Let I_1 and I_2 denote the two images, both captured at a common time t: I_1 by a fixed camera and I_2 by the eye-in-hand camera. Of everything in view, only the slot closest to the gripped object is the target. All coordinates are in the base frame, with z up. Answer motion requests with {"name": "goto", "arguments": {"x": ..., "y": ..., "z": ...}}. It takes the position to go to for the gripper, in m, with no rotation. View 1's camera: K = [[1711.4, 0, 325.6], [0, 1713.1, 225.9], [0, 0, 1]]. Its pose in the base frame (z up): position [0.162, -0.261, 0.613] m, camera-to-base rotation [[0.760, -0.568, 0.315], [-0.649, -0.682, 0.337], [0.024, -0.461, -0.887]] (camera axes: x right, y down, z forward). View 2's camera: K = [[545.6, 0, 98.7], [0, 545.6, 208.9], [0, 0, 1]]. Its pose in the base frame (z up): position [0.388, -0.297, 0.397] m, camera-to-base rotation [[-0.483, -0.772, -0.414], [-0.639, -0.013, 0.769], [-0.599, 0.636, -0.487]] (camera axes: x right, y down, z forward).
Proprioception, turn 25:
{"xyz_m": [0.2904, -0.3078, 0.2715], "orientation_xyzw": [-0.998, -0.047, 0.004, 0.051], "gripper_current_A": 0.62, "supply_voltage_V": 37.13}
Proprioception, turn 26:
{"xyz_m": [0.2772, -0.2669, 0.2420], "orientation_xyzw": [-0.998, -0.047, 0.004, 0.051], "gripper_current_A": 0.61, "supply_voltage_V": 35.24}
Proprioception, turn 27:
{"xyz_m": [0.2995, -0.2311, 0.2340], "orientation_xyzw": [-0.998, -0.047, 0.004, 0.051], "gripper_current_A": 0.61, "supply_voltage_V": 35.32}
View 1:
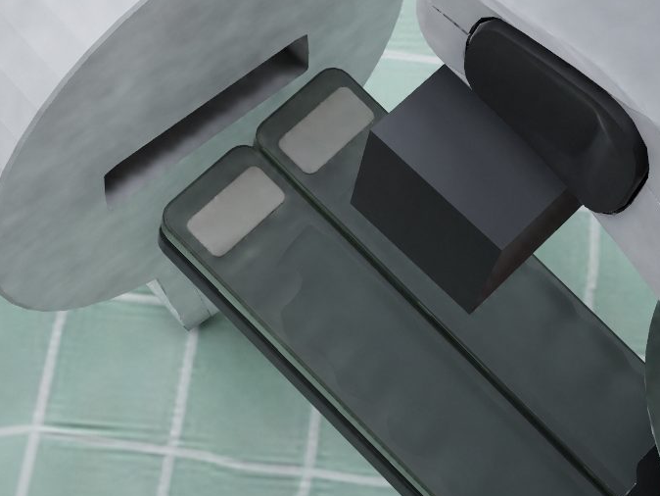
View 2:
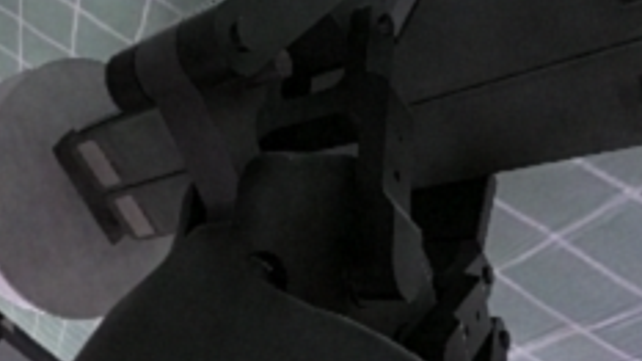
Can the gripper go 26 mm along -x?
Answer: {"name": "goto", "arguments": {"x": 0.2735, "y": -0.2311, "z": 0.2340}}

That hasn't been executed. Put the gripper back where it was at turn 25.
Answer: {"name": "goto", "arguments": {"x": 0.2904, "y": -0.3078, "z": 0.2715}}
